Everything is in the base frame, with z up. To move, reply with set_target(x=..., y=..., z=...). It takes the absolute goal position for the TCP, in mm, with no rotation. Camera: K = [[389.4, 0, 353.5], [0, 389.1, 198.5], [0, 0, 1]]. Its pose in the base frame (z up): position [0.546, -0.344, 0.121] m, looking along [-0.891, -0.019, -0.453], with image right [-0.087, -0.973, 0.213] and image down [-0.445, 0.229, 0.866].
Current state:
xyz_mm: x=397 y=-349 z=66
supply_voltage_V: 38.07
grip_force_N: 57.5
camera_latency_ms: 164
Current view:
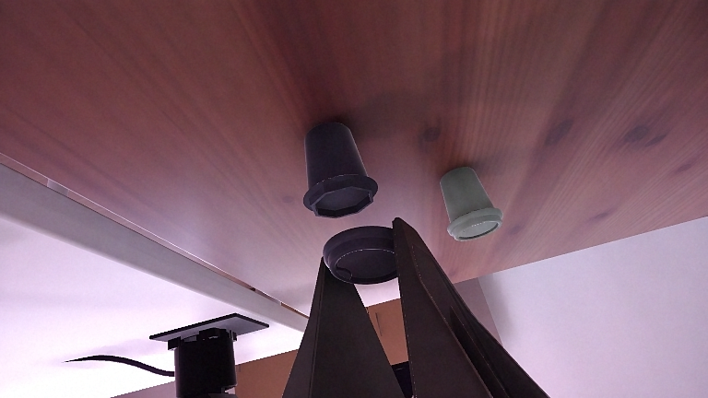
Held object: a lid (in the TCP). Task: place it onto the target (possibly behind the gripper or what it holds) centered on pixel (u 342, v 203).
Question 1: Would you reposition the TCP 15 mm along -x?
set_target(x=382, y=-349, z=66)
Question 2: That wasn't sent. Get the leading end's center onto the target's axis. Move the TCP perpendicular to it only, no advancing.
set_target(x=384, y=-343, z=66)
